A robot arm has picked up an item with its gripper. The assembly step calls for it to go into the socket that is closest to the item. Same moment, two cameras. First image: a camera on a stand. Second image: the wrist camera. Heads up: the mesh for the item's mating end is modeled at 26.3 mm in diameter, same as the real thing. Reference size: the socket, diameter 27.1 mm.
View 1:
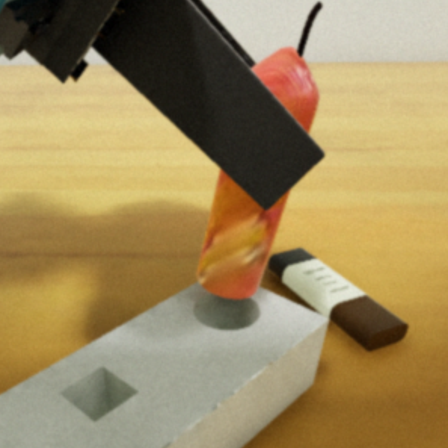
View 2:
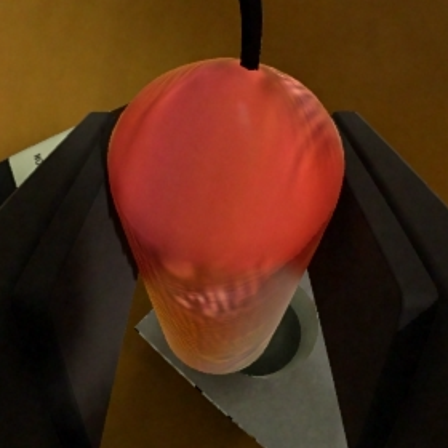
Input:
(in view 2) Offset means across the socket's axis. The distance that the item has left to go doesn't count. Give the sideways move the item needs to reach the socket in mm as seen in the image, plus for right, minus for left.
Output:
+12 mm
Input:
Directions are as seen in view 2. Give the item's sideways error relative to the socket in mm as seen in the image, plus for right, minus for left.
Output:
-12 mm
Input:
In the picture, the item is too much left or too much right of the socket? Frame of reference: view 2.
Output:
Too much left
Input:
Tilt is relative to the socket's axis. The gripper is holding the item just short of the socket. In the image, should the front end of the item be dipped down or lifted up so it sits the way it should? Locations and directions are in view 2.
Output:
up
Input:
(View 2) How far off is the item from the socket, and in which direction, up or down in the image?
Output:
1 mm up
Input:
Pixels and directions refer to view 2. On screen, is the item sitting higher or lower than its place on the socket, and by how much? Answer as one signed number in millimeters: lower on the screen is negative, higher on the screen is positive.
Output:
+1 mm
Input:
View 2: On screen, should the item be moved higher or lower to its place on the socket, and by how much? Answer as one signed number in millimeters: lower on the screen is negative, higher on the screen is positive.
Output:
-1 mm
